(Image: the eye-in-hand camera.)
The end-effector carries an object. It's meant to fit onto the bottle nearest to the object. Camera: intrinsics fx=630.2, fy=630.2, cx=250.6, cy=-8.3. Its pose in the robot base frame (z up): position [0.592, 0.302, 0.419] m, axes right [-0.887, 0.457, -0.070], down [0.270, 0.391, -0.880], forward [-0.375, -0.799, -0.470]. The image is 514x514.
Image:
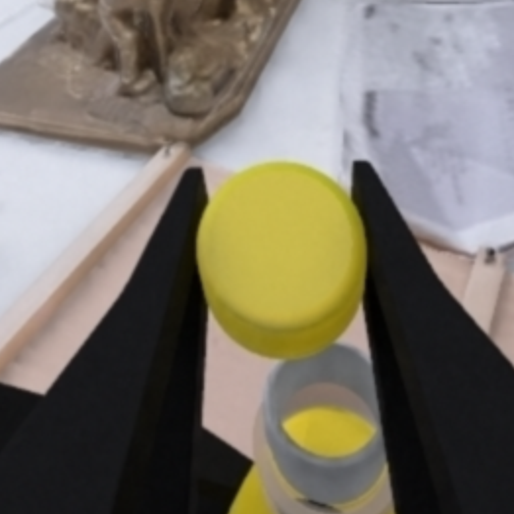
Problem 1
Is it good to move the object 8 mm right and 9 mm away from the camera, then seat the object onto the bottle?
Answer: No. That move goes the wrong way. Tilt the object's top 21° away from the camera, pivoting on its bottom. Move the object 8 mm right and 9 mm towards the camera. Then guide it straight on.
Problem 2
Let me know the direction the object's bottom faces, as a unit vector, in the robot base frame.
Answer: [-0.17, -0.32, -0.93]
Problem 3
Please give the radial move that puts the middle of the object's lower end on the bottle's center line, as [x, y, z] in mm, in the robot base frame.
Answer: [-2.5, 11.1, 0.0]
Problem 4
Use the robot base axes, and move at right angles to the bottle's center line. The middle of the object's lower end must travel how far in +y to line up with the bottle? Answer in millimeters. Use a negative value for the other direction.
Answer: 11
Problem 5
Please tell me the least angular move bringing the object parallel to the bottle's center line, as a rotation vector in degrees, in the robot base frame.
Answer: [19, -10, 0]
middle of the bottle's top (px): (327, 396)
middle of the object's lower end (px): (283, 269)
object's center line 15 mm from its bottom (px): (280, 243)
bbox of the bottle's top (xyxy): [265, 336, 390, 466]
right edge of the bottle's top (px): (391, 395)
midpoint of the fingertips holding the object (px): (278, 181)
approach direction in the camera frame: [0.07, 0.88, 0.47]
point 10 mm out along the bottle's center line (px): (326, 366)
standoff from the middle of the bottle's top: 27 mm
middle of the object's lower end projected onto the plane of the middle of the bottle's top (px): (289, 355)
